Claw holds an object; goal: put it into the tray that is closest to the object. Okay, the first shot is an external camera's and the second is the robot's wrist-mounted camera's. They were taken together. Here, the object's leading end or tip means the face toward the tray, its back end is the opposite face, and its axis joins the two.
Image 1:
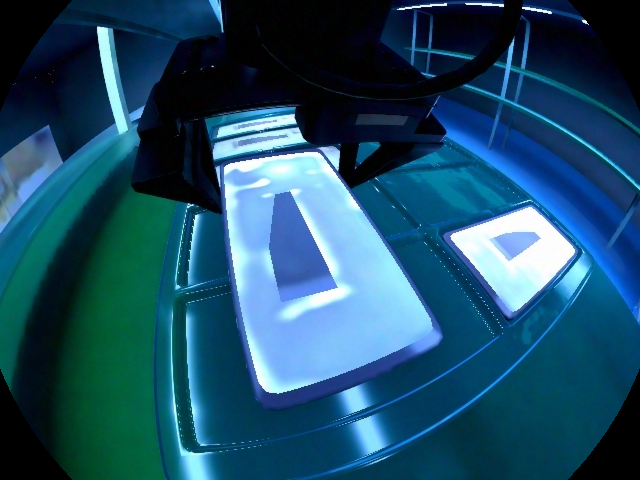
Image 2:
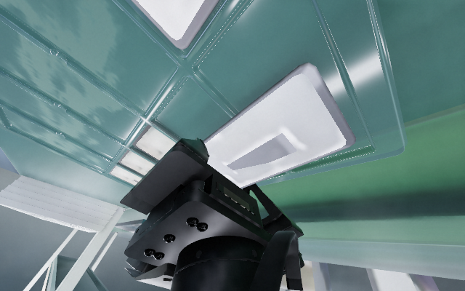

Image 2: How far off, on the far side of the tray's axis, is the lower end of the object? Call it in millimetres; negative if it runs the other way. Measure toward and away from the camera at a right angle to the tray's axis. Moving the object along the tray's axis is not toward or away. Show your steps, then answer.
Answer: Image 2: leading end at (248, 153), tray at (250, 133)
Image 1: leading end at (300, 229), tray at (310, 260)
Let g be the gap along the axis, d the offset away from image 2's camera, and s the offset to the right in image 2
s ≈ 1.3 mm
In image 2 it looks 21.0 mm out along the axis: 0.68 g + 0.73 d = 21.0
In image 1 it looks -4.8 mm across the axis (right is positive): -0.86 d - 0.52 s = -4.8
Solving: g = 25.7 mm, d = 4.8 mm
Final answer: 4.8

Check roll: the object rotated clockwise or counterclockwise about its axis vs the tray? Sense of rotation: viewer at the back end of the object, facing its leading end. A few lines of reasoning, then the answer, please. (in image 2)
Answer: Across its leading end, its midline runs from (219, 126) to (271, 174)
Matched to the tray, that would run from (220, 126) to (270, 174)
So it's rolled about 2° counterclockwise
Final answer: counterclockwise

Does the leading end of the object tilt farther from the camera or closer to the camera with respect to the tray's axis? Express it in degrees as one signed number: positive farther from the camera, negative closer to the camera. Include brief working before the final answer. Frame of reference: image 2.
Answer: Leading end at (248, 153)
10 mm back along its center line: (247, 159)
If it were straight, that would be at (246, 160)
The difference has a component of 0.7 px closer to the camera
At about 0.58 px/mm, that's 0.7 / 0.58 = 1.2 mm
Its back end leans asin(1.2 / 10) = 7° that way, so its leading end points farther from the camera
Final answer: 7

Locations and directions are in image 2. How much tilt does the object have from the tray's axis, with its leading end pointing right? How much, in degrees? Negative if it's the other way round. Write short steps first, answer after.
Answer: Leading end at (248, 153)
10 mm back along its center line: (247, 159)
If it were straight, that would be at (246, 160)
The difference has a component of 0.3 px right
At about 0.98 px/mm, that's 0.3 / 0.98 = 0.3 mm
Its back end leans asin(0.3 / 10) = 2° that way, so its leading end points left
Final answer: -2
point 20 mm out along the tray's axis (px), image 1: (309, 237)
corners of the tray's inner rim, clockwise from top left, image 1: (191, 207), (366, 172), (501, 335), (189, 450)
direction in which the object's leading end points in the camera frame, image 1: [-0.08, 0.66, 0.75]
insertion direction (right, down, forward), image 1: [0.01, 0.72, 0.69]
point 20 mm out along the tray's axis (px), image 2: (248, 146)
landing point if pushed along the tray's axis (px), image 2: (250, 136)
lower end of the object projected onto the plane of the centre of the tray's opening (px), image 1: (303, 259)
